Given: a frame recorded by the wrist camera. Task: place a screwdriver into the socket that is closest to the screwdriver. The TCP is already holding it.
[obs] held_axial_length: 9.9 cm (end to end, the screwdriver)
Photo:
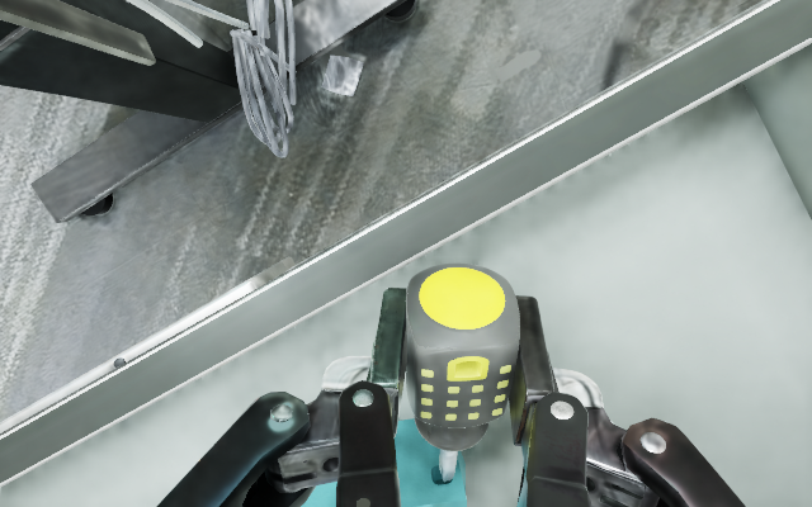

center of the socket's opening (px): (441, 474)
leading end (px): (446, 478)
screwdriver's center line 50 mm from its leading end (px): (453, 401)
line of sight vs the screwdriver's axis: 27°
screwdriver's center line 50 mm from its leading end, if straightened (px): (444, 398)
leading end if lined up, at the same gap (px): (441, 472)
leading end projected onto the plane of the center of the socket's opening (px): (446, 481)

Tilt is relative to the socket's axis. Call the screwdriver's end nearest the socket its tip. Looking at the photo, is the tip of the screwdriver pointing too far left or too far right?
It's pointing too far left.

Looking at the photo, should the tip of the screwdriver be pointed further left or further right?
It should be pointed further right.

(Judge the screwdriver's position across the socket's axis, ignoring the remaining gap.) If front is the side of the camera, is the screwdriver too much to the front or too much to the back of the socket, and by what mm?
Too much to the front, 2.5 mm.

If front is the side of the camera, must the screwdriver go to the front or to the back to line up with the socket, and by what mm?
To the back, 2.5 mm.

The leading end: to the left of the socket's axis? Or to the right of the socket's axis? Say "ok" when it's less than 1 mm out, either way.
right

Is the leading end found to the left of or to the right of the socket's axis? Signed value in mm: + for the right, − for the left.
1.6

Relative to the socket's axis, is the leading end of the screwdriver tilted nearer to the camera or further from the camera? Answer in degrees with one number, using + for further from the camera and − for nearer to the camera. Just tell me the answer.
1

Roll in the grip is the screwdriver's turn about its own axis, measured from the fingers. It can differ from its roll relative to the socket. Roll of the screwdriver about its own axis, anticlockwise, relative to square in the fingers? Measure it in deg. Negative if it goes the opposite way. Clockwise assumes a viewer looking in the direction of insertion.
17

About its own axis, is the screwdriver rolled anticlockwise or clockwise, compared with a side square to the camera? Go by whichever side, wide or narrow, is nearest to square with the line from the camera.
anticlockwise
